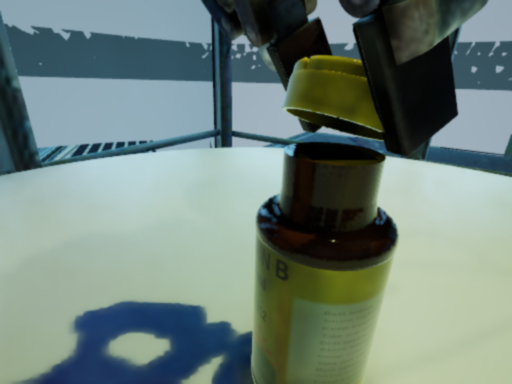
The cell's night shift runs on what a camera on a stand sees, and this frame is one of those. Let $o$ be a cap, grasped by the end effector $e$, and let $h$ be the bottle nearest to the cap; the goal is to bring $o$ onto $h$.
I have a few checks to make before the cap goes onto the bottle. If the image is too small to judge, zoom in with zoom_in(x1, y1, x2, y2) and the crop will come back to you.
zoom_in(190, 0, 410, 220)
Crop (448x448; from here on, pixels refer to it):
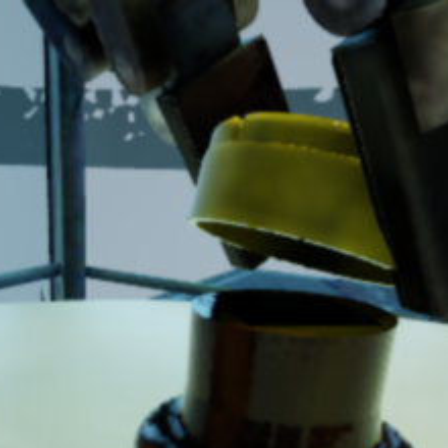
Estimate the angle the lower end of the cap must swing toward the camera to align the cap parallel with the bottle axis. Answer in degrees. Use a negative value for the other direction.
-14
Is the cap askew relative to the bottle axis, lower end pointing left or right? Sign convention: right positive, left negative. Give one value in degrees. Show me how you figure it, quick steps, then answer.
Lower end at (299, 254)
10 mm back along its center line: (320, 195)
If it were straight, that would be at (307, 192)
The difference has a component of 13.1 px right
At about 6.36 px/mm, that's 13.1 / 6.36 = 2.1 mm
Its top leans asin(2.1 / 10) = 12° that way, so its lower end points left
Answer: -12
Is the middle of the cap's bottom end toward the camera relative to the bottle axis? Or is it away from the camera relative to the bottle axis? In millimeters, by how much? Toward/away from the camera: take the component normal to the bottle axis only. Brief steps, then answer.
Lower end at (299, 254), bottle at (290, 309)
Gap along the axis ≈ 7.7 mm
Pushed straight on, it lands at (293, 299)
Its miss has a component of 9.6 px away from the camera
Scale that way ≈ 1.26 px/mm
Offset = 9.6 / 1.26 = 7.6 mm
Answer: away, 7.6 mm
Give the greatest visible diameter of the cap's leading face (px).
244 px
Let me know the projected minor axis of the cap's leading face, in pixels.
27 px
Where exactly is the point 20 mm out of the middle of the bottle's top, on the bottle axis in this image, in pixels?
(308, 177)
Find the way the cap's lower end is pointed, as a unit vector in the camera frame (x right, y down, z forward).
[-0.29, 0.94, 0.19]
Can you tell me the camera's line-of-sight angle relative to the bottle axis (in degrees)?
78°
